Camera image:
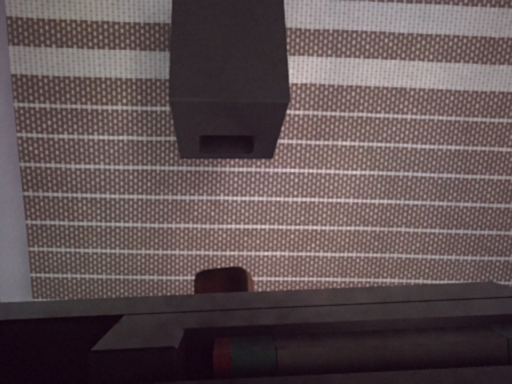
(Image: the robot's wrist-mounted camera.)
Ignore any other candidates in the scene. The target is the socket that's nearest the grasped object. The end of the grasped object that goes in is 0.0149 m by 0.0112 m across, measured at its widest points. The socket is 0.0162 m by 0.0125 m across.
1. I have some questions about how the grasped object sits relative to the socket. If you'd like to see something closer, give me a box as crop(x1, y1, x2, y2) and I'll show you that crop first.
crop(100, 100, 310, 310)
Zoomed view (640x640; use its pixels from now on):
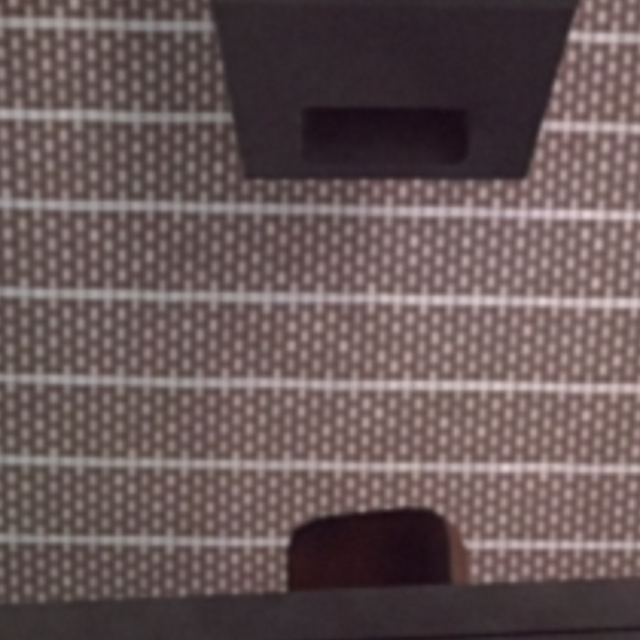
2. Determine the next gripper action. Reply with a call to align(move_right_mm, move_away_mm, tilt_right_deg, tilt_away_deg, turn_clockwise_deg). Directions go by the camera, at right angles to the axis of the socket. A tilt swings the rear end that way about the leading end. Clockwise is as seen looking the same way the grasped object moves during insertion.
align(1.0, -8.3, -1, 1, 16)
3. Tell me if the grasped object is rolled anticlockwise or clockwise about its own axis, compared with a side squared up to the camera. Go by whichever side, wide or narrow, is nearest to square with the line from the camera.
anticlockwise
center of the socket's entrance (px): (385, 137)
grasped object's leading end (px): (377, 517)
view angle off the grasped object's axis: 80°
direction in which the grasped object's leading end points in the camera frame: [-0.05, -0.94, 0.34]
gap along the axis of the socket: 34.2 mm
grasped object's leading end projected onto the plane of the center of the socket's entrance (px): (374, 172)
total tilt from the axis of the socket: 1°
